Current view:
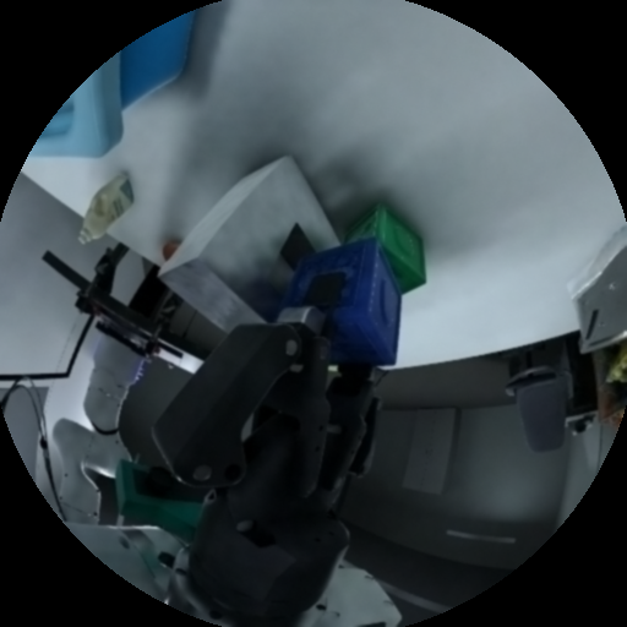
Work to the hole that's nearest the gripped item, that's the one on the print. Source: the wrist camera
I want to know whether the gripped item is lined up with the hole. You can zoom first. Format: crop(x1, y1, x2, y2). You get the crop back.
crop(170, 160, 470, 460)
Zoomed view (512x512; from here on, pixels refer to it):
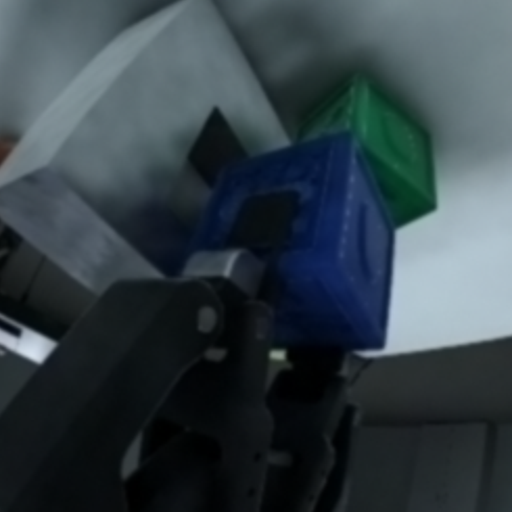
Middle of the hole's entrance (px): (227, 194)
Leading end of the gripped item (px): (239, 260)
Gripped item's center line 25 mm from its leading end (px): (296, 254)
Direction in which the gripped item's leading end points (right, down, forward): [-0.81, 0.09, 0.58]
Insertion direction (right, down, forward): [-0.85, 0.03, 0.52]
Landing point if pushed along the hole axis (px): (224, 261)
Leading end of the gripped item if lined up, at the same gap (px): (242, 192)

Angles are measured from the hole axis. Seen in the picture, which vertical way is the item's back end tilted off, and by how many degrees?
Up, 3.9°

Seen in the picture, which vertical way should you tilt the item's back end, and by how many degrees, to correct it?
Down, 3.9°

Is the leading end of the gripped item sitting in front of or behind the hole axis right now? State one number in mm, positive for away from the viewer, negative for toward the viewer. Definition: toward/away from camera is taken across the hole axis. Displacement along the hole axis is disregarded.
-7

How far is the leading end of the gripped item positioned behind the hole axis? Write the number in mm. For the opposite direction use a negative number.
-7

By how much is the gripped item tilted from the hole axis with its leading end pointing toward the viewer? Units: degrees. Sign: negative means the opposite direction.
-4.0

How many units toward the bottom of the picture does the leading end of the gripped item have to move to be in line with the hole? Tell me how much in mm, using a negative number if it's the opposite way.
-27

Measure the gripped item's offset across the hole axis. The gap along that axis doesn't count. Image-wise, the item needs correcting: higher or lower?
Higher
